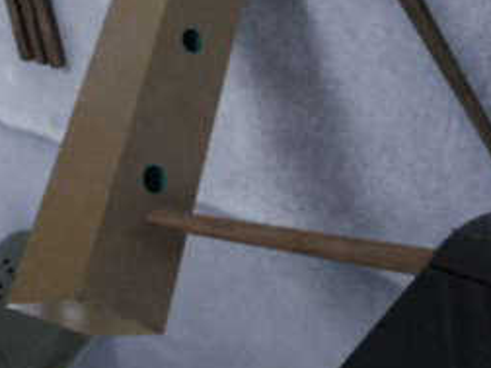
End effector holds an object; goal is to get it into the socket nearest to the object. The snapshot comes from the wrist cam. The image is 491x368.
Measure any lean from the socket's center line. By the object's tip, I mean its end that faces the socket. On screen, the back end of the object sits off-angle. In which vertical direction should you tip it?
Up
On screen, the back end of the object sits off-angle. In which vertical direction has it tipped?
Down
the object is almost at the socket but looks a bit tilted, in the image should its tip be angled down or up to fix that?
its tip should be angled down.
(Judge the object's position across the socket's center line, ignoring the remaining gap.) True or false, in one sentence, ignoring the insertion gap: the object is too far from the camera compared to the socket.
False, it is not too far from the camera.
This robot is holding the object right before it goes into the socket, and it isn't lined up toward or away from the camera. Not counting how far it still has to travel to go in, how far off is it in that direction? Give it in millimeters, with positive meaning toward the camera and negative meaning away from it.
+5.3 mm
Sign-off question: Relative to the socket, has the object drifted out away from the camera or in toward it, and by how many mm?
In toward the camera, 5.3 mm
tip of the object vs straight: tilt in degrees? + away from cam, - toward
-5°
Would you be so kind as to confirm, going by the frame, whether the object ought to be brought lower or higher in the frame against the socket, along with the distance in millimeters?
Higher, 8.9 mm
